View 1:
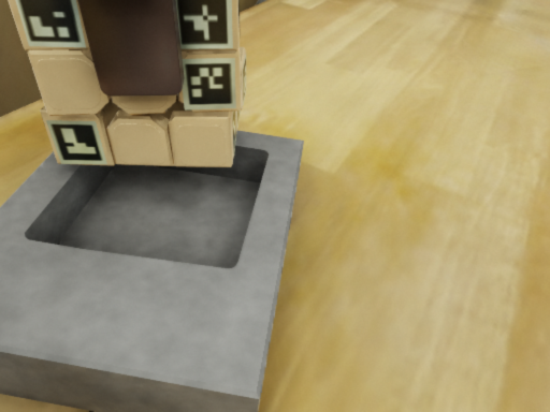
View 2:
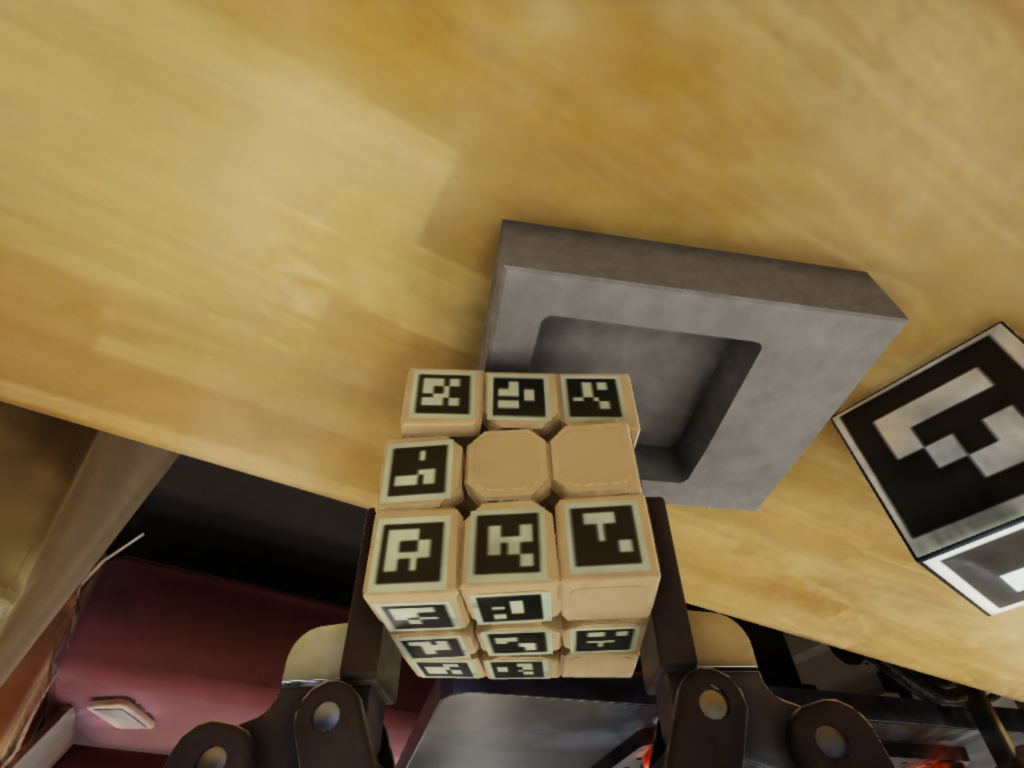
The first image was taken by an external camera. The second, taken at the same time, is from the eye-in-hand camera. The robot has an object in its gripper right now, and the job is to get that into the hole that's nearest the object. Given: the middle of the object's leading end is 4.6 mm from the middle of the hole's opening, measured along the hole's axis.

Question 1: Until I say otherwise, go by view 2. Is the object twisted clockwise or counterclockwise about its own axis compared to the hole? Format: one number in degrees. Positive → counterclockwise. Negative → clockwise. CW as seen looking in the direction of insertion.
7
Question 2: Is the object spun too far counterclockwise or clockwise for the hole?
Counterclockwise
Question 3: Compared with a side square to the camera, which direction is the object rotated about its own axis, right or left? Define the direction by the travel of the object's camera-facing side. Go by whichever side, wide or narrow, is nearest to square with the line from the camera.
right
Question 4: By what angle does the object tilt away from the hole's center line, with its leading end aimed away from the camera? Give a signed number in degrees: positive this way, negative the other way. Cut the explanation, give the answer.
-4
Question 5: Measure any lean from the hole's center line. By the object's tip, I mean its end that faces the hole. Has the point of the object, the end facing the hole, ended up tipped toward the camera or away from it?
Toward the camera
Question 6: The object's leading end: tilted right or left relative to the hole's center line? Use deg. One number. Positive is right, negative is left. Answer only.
1
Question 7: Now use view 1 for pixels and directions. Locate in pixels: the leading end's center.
(163, 124)
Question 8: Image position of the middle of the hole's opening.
(163, 187)
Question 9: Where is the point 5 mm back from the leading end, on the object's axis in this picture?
(161, 112)
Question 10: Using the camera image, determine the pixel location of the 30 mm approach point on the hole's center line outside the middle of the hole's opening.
(155, 104)
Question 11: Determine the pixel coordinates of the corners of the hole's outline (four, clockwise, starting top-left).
(112, 126), (269, 150), (235, 274), (19, 238)
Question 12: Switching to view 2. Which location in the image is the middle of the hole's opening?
(624, 411)
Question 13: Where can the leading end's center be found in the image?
(516, 437)
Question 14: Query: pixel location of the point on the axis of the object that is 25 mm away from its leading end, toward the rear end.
(519, 514)
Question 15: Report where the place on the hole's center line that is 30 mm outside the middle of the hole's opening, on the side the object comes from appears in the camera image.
(645, 498)
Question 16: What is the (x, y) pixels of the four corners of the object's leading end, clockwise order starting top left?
(408, 364), (636, 370), (598, 492), (422, 489)
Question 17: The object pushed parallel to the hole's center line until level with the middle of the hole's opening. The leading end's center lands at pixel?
(516, 425)
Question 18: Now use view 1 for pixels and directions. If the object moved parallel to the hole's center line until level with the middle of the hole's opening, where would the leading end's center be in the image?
(164, 135)
